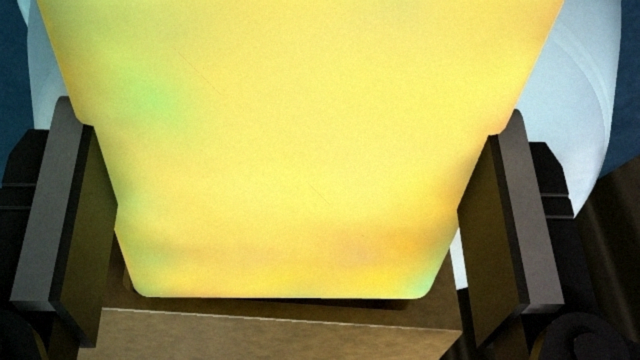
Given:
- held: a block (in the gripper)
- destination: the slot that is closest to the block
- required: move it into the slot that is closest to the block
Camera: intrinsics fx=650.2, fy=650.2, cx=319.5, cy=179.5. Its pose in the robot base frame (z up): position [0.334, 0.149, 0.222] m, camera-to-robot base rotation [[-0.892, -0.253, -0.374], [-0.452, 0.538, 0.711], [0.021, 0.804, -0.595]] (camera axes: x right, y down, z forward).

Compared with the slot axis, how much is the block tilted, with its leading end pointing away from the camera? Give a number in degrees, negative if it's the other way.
1
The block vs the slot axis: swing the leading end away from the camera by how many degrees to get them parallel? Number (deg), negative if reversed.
-1
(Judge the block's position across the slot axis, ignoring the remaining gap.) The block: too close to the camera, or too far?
Too close
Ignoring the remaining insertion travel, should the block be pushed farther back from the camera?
Yes.
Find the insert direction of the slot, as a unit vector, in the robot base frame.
[-0.27, 0.96, 0.00]
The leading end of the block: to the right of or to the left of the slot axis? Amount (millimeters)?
2.8 mm right
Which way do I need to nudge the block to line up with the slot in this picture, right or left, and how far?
Left, 2.8 mm
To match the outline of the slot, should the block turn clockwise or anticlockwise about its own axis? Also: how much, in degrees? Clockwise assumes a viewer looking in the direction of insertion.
1 degree clockwise
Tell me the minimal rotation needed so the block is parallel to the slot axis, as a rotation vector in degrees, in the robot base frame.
[0, 0, -6]
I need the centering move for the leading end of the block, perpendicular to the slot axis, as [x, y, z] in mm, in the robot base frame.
[2.0, 0.6, -3.1]
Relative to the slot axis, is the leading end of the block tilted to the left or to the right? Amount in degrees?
6 degrees right
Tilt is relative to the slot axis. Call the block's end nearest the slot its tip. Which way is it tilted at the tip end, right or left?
right
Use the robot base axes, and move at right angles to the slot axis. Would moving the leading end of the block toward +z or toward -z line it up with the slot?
-z
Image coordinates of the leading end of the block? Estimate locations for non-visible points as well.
(283, 280)
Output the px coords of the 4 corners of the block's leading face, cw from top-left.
(144, 258), (417, 262), (422, 302), (138, 299)
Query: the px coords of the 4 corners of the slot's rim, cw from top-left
(129, 242), (406, 264), (411, 311), (120, 291)
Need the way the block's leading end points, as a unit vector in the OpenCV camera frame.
[-0.08, 0.60, 0.80]
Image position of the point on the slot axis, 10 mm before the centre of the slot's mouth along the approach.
(277, 257)
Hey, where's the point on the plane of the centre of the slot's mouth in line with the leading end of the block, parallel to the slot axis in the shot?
(280, 289)
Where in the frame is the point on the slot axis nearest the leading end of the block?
(274, 268)
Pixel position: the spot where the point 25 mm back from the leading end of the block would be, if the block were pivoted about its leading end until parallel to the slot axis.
(300, 225)
